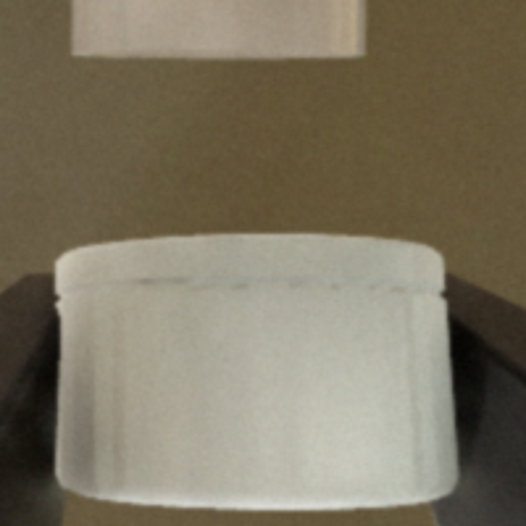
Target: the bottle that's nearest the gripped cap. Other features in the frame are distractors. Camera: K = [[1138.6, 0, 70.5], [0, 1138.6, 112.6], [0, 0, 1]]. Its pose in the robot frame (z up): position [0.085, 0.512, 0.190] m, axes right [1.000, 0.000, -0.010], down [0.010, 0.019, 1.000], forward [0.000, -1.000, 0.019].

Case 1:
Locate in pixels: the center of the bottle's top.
[216, 55]
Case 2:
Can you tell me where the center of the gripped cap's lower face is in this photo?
[244, 257]
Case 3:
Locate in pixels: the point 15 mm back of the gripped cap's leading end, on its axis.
[250, 439]
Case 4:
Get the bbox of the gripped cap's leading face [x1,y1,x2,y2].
[55, 233, 442, 275]
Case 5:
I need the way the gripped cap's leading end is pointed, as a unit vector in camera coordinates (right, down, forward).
[0.00, -0.97, 0.23]
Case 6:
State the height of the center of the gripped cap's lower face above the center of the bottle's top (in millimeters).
17 mm
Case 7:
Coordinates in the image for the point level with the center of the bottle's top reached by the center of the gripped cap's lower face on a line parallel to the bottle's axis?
[247, 55]
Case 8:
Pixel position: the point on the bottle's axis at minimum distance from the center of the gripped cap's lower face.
[213, 256]
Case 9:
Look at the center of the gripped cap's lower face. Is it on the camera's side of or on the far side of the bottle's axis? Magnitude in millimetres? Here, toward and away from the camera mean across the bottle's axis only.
Can't tell exactly from this view: somewhere between 7 mm to the camera's side and 20 mm to the far side. A closer look or another angle would help.
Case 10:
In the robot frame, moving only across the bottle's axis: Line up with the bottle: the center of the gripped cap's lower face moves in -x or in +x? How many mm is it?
-x, 3 mm
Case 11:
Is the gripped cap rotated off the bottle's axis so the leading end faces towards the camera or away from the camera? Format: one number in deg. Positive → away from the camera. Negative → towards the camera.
14
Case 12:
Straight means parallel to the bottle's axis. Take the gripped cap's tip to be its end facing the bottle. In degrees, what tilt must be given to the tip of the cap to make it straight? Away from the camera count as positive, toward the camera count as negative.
-14°
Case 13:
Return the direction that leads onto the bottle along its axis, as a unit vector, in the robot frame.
[0.00, 0.00, -1.00]
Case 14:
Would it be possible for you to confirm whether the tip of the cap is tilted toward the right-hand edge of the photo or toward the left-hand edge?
It is tilted toward the left-hand edge.
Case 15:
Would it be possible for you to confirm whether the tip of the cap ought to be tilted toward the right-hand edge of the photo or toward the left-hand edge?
It ought to be tilted toward the right-hand edge.
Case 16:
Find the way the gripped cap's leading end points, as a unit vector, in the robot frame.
[-0.01, -0.25, -0.97]
